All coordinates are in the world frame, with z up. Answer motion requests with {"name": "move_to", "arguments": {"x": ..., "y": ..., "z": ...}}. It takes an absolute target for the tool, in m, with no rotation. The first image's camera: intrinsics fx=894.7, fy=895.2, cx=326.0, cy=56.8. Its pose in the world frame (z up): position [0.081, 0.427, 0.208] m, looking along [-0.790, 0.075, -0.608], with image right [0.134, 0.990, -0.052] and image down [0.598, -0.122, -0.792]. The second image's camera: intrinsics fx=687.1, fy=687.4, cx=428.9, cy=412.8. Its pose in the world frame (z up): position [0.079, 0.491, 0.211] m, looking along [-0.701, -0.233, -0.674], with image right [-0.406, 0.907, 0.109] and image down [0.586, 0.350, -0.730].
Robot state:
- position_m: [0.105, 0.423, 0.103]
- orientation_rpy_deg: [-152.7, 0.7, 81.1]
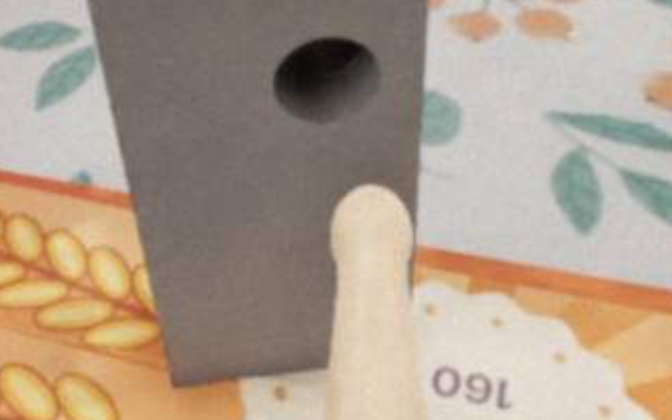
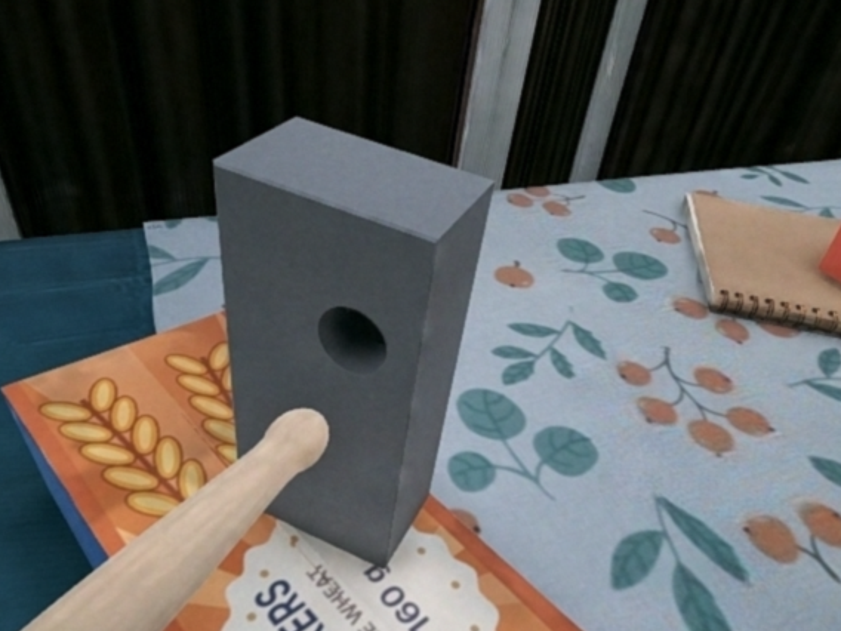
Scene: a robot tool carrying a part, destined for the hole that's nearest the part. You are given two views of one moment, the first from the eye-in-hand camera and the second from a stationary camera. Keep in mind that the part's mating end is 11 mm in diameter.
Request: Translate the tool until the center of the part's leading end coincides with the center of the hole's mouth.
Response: {"name": "move_to", "arguments": {"x": 0.086, "y": 0.420, "z": 0.109}}
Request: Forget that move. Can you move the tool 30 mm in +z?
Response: {"name": "move_to", "arguments": {"x": 0.105, "y": 0.423, "z": 0.133}}
